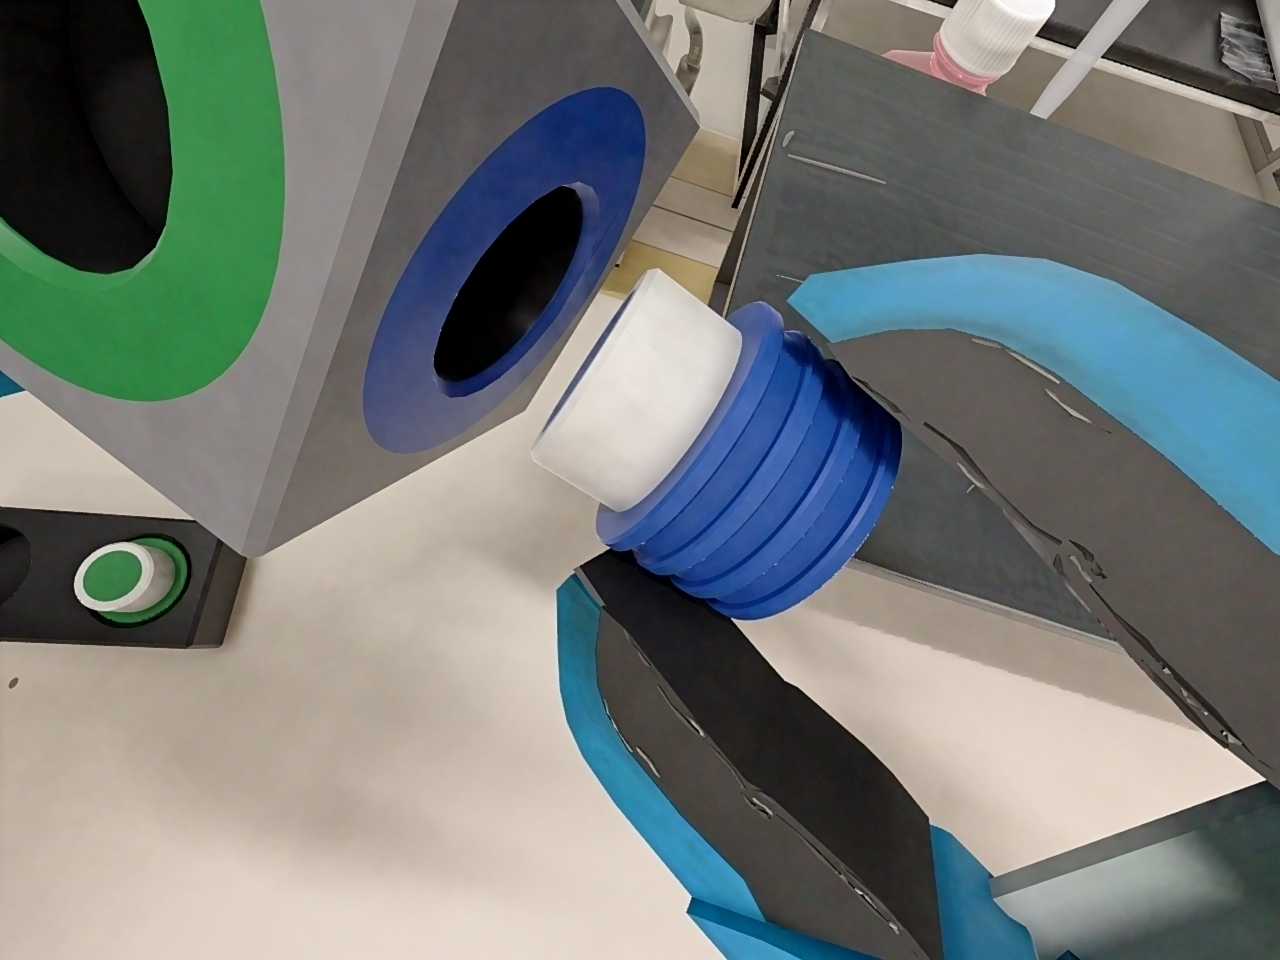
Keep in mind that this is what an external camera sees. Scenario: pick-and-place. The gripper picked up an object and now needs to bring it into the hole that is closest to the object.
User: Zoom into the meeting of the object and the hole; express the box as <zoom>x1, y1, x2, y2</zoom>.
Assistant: <zoom>260, 50, 980, 770</zoom>
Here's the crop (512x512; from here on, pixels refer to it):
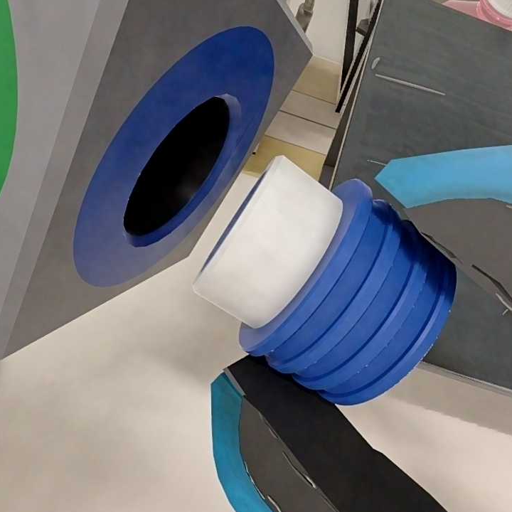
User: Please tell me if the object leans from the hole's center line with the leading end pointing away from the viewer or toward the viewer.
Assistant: toward
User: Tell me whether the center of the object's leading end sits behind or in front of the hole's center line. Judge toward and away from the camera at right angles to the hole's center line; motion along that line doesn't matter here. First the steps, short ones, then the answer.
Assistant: Leading end at [232, 222], hole at [186, 178]
Gap along the axis ≈ 13.6 mm
Pushed straight in, it lands at [179, 179]
Its miss has a component of 5.2 px toward the viewer
Scale that way ≈ 1.84 px/mm
Offset = 5.2 / 1.84 = 2.8 mm
=> in front
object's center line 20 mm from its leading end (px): [310, 276]
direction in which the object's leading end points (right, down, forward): [-0.82, -0.52, -0.25]
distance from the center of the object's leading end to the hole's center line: 3.0 mm
